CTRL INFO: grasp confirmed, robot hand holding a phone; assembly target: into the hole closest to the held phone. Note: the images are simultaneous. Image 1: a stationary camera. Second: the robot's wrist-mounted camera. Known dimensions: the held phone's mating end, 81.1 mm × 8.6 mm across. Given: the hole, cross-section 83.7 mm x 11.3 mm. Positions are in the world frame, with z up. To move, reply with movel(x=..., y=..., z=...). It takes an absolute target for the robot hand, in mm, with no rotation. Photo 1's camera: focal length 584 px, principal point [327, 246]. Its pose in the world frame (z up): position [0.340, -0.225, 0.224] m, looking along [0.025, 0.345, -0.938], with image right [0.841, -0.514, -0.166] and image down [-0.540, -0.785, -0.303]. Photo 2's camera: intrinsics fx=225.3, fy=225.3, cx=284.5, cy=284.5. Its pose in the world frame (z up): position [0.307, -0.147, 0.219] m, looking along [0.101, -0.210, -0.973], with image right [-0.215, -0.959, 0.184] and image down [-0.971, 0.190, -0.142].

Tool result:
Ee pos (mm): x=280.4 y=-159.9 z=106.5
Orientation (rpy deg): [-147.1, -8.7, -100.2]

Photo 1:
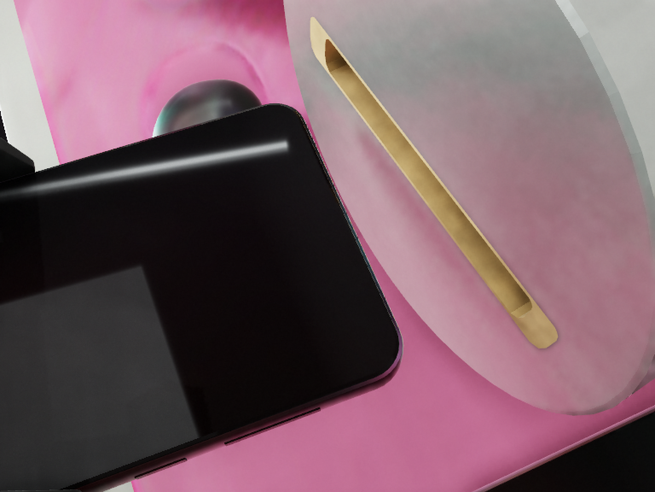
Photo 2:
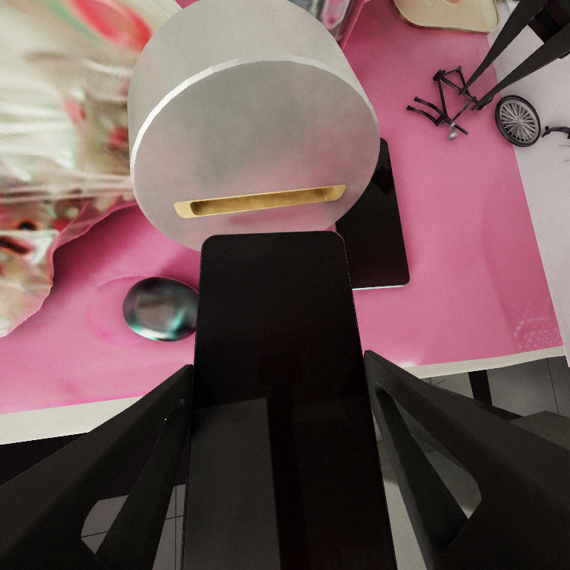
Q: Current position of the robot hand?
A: x=280.4 y=-159.9 z=106.5

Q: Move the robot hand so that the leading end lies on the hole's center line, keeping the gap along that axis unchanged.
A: movel(x=282.0, y=-159.4, z=113.4)
